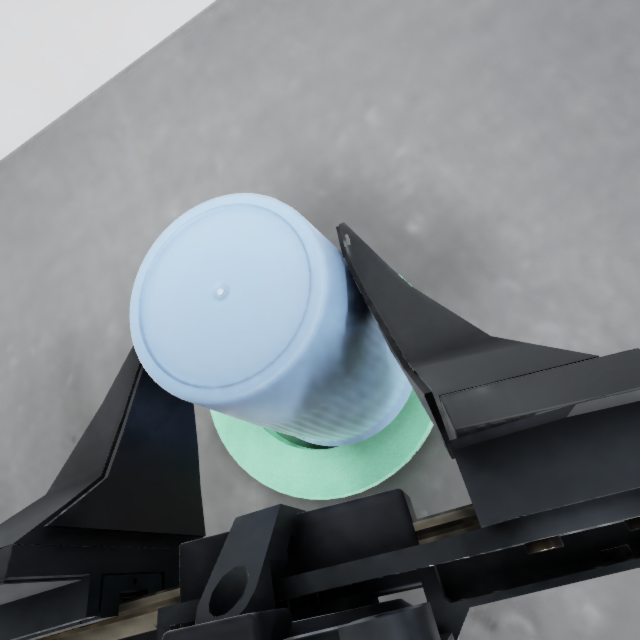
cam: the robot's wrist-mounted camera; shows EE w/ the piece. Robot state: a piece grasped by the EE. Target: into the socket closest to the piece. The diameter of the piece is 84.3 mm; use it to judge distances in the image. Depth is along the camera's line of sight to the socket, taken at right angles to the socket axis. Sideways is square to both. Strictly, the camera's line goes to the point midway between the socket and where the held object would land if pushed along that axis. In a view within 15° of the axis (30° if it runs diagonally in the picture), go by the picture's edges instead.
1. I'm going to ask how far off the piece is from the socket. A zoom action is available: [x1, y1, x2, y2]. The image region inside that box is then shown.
[140, 200, 500, 560]
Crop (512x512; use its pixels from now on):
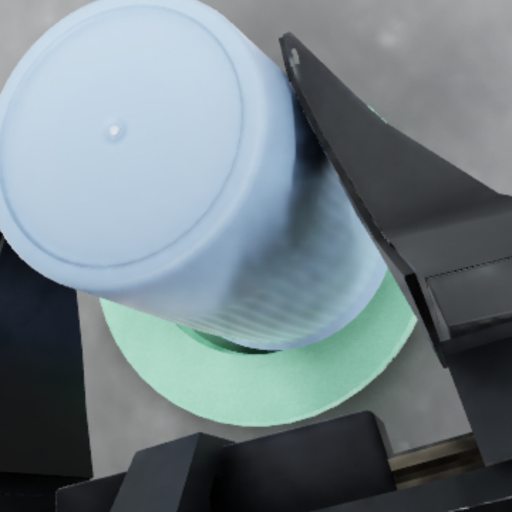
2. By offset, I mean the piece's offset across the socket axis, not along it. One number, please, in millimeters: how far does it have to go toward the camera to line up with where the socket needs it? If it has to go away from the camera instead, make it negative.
-11 mm
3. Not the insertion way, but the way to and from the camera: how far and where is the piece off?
11 mm too close to the camera
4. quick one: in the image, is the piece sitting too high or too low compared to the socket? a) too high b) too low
a
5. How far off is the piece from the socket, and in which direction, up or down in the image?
7 mm up
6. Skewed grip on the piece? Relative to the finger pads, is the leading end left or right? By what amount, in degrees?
right, 1°
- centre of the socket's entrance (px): x=248, y=235
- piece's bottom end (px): x=273, y=225
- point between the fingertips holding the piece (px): x=162, y=110
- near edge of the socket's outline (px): x=349, y=292
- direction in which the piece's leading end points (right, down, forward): [0.30, 0.26, 0.92]
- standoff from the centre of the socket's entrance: 11 mm
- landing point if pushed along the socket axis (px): x=281, y=230
